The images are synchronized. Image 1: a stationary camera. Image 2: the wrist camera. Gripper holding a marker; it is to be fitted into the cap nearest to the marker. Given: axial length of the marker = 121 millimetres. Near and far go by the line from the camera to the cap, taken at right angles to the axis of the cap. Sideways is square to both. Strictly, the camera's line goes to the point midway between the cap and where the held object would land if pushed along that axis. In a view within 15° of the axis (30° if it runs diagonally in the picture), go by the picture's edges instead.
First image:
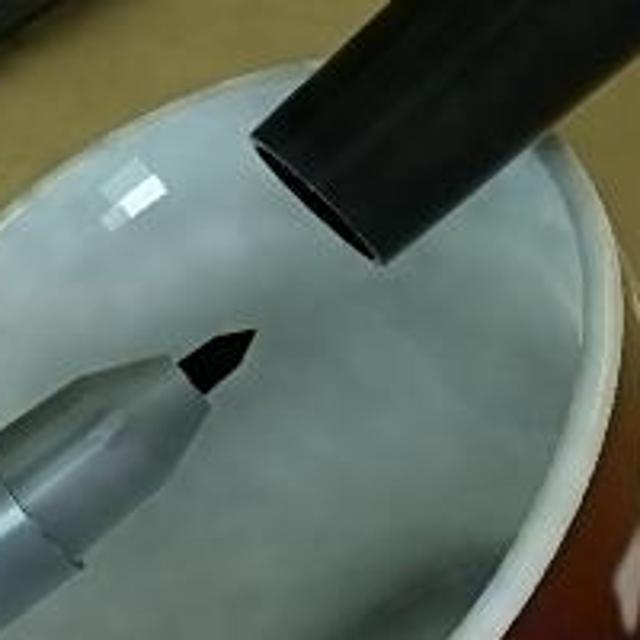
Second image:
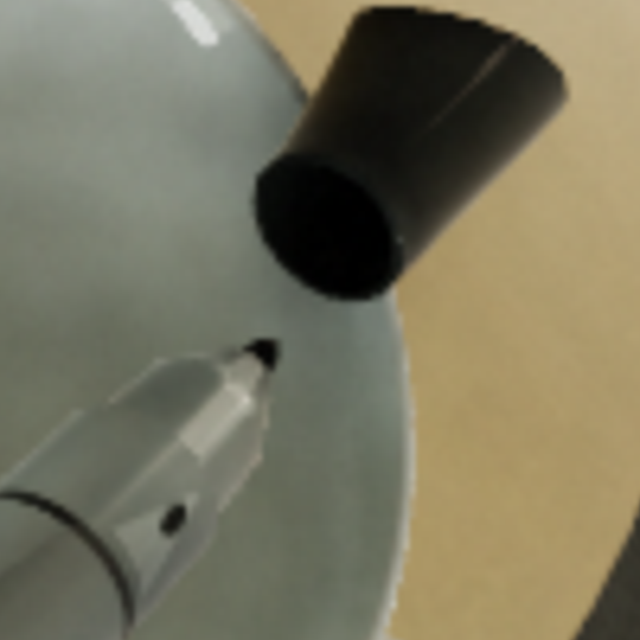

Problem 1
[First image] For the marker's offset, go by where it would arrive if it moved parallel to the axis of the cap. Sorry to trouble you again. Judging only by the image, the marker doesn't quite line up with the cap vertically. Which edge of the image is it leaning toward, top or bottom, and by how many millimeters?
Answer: Bottom, 4.4 mm
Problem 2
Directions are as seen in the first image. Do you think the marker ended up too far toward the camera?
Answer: Yes
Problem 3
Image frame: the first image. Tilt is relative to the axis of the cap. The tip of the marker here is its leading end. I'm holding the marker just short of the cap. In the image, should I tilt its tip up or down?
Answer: Up
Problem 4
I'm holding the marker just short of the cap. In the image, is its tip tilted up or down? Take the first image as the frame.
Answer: Down
